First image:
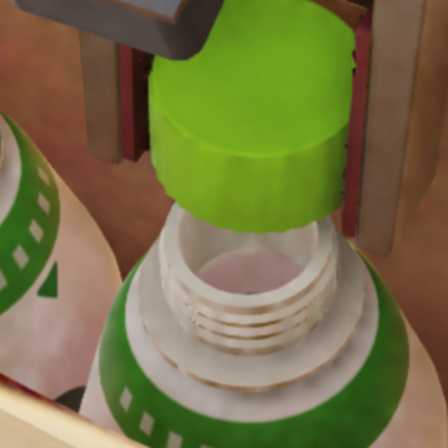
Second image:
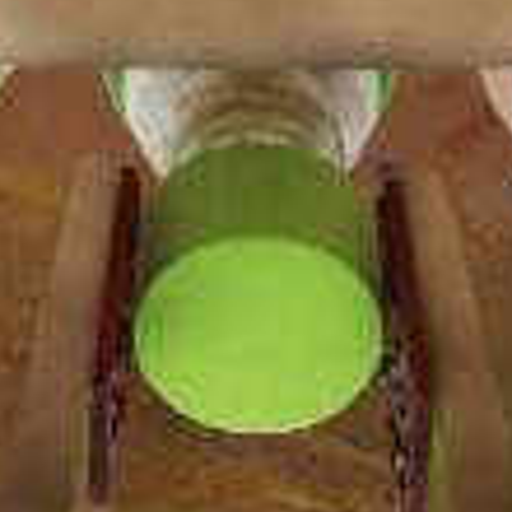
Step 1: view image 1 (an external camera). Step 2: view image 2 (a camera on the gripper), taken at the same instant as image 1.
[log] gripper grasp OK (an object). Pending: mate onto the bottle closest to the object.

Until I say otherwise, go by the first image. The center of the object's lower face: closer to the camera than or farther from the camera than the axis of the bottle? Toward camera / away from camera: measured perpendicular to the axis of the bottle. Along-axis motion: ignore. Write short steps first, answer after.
The first image: leading end at (260, 145), bottle at (247, 235)
The second image: leading end at (256, 242), bottle at (253, 193)
Let g be the gap along the axis, d the offset away from the first image's camera, and s the offset to the right in the first image
s ≈ 2.4 mm
In the first image it looks 12.7 mm out along the axis: 0.55 g + 0.83 d - 0.01 s = 12.7
In the second image it looks 6.0 mm out along the axis: 0.67 g - 0.68 d - 0.29 s = 6.0
Solving: g = 15.3 mm, d = 5.2 mm
Final answer: farther

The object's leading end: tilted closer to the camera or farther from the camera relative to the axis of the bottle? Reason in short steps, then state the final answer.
Leading end at (260, 145)
10 mm back along its center line: (260, 100)
If it were straight, that would be at (259, 103)
The difference has a component of 2.9 px farther from the camera
At about 5.78 px/mm, that's 2.9 / 5.78 = 0.5 mm
Its rear end leans asin(0.5 / 10) = 3° that way, so its leading end points closer to the camera
Final answer: closer

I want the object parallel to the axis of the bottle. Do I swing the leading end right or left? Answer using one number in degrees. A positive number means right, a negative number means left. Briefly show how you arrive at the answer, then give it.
Leading end at (260, 145)
10 mm back along its center line: (260, 100)
If it were straight, that would be at (259, 103)
The difference has a component of 1.4 px right
At about 7.2 px/mm, that's 1.4 / 7.2 = 0.2 mm
Its rear end leans asin(0.2 / 10) = 1° that way, so its leading end points left
Final answer: +1

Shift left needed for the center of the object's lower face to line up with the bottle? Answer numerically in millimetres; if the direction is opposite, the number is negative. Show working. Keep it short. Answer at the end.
Leading end at (260, 145), bottle at (247, 235)
Gap along the axis ≈ 15.2 mm
Pushed straight on, it lands at (262, 205)
Its miss has a component of 16.3 px right
Scale that way ≈ 6.79 px/mm
Offset = 16.3 / 6.79 = 2.4 mm
Final answer: +2.4
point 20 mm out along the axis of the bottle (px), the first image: (244, 156)
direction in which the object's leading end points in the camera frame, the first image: [0.04, 0.59, 0.81]
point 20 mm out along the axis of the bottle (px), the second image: (256, 305)
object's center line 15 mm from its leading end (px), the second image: (257, 330)
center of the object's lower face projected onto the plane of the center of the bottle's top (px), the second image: (254, 160)

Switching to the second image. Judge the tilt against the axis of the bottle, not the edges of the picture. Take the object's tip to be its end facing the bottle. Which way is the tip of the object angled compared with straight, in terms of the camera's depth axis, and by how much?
Away from the camera, 3°
